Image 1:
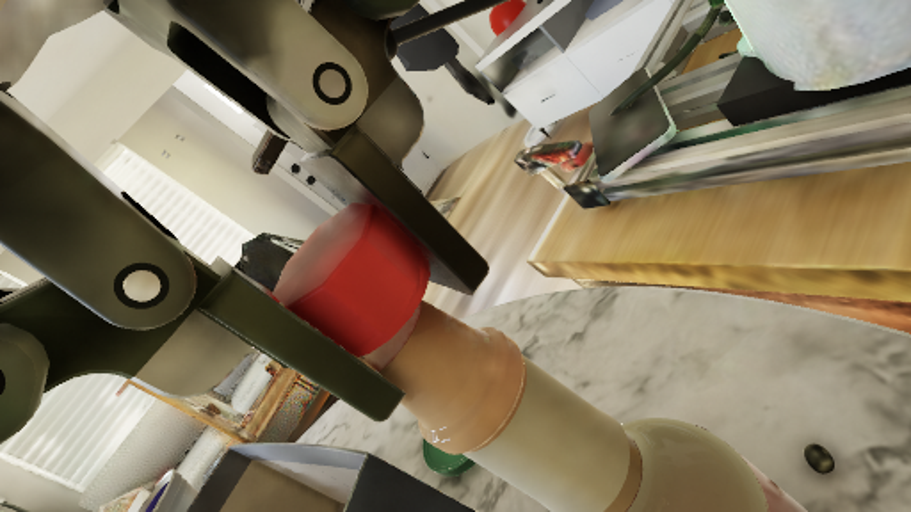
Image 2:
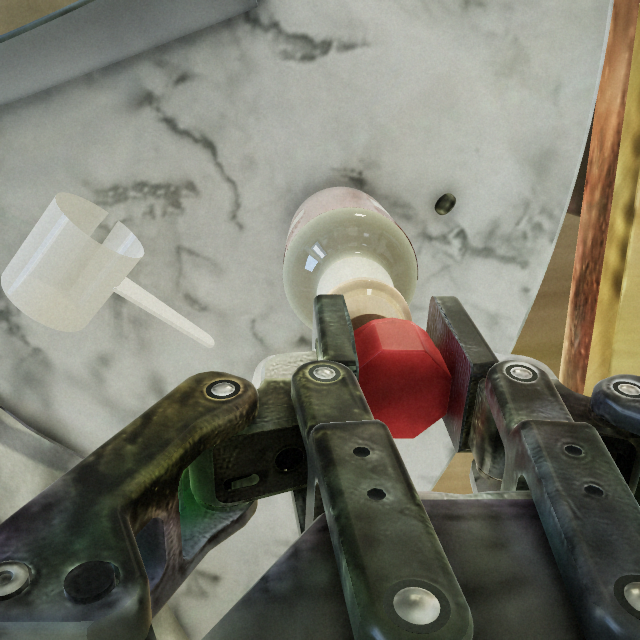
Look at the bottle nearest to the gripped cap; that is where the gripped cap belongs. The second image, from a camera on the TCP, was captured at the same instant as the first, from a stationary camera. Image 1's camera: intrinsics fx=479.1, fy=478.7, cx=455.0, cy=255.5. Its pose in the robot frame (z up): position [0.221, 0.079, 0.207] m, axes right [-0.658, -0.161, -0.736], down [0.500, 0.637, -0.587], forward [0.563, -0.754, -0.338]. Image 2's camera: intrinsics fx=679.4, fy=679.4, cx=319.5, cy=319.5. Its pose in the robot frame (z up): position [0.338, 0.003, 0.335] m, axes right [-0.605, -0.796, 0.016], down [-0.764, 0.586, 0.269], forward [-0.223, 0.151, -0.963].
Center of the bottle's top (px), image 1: (391, 334)
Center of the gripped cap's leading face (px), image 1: (380, 302)
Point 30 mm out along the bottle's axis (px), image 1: (252, 240)
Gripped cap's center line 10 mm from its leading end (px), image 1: (341, 269)
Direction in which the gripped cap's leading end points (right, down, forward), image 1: [0.61, 0.62, 0.49]
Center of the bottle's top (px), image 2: (369, 348)
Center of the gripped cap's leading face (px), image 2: (387, 362)
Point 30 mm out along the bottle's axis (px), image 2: (382, 394)
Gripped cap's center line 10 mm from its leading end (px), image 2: (394, 384)
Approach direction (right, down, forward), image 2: [-0.02, -0.27, 0.96]
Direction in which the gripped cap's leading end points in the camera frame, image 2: [-0.07, -0.45, 0.89]
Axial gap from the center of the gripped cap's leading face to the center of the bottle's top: 5.7 mm
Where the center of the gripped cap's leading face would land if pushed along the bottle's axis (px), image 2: (384, 354)
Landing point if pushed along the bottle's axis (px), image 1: (404, 319)

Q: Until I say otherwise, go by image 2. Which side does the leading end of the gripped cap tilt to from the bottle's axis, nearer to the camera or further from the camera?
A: Nearer

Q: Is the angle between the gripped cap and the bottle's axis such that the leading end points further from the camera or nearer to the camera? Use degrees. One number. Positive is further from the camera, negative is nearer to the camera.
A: -12

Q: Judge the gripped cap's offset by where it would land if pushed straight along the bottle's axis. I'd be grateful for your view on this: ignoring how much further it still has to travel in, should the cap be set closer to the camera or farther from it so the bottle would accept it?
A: closer

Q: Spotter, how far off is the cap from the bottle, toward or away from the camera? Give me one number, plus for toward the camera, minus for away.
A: -2.7 mm

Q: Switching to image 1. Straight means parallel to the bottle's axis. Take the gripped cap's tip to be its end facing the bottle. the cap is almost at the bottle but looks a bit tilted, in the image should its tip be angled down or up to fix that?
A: its tip should be angled up.
